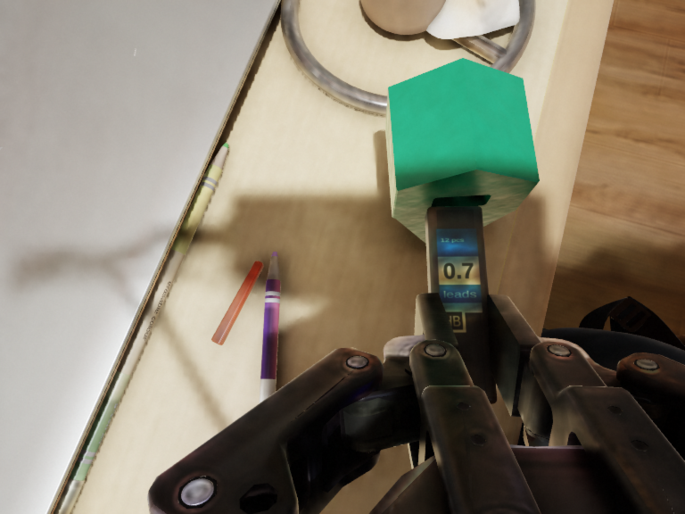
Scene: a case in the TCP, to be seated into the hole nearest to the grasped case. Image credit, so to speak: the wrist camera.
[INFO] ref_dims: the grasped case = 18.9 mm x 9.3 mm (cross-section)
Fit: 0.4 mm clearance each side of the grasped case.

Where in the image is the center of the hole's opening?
(460, 201)
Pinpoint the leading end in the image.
(452, 210)
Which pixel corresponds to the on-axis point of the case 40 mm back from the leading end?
(459, 323)
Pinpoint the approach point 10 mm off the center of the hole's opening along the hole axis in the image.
(463, 228)
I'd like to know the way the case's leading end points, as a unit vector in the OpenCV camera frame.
[0.00, -0.96, 0.27]
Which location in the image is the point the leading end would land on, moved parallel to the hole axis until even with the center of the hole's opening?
(451, 203)
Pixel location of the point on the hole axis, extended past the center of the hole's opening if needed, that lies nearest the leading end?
(461, 208)
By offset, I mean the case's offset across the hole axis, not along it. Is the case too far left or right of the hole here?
left
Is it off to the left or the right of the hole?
left
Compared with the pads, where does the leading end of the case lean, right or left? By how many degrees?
left, 1 degree
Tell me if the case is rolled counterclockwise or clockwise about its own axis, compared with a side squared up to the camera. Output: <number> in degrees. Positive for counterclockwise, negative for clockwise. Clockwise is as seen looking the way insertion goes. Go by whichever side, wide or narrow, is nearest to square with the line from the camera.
-11
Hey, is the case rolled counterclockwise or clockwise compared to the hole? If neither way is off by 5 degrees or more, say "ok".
ok
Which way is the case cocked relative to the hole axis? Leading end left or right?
right
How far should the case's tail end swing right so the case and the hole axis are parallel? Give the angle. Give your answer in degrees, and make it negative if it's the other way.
2
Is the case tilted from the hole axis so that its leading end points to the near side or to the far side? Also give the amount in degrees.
far side, 1 degree
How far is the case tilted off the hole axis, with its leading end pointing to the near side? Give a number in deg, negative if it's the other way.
-1
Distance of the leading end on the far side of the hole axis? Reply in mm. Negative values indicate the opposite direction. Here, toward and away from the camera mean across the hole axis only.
0.5
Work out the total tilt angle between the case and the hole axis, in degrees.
3 degrees
